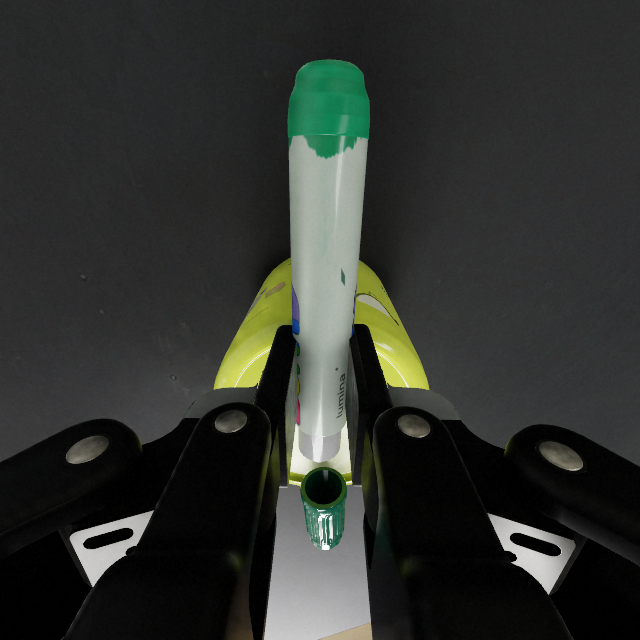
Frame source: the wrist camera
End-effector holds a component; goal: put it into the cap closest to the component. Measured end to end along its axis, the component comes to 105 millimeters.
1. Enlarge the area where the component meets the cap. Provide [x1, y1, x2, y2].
[120, 290, 460, 630]
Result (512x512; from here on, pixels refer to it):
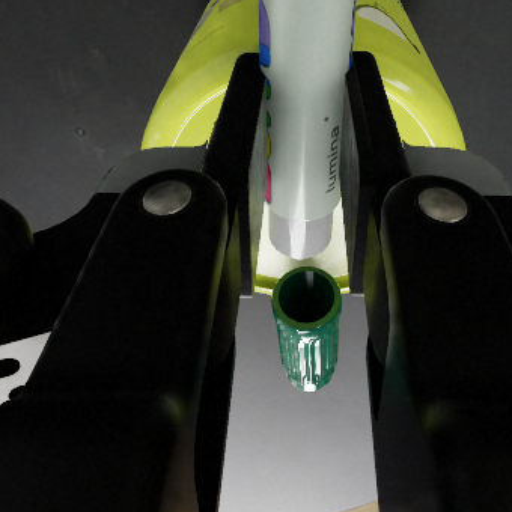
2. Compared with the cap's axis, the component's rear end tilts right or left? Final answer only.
right
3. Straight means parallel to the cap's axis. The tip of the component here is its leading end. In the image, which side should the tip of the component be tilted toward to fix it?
Right
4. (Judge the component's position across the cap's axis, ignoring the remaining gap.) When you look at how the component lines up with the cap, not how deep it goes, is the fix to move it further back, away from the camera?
Yes
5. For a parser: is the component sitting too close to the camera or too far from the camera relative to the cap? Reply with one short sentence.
It is too close to the camera.
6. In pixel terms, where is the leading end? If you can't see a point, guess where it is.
(299, 256)
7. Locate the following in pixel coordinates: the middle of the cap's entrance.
(306, 295)
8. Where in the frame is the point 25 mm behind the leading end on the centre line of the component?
(301, 167)
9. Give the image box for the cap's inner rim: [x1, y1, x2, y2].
[278, 271, 334, 322]
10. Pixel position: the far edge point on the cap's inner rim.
(304, 271)
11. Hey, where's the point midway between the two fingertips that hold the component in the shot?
(304, 98)
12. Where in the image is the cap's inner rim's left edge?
(278, 297)
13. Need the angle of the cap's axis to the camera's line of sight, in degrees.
36°
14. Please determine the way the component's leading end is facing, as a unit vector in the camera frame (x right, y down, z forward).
[-0.02, 0.90, 0.43]
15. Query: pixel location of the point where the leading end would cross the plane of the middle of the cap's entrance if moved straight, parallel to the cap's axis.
(303, 332)
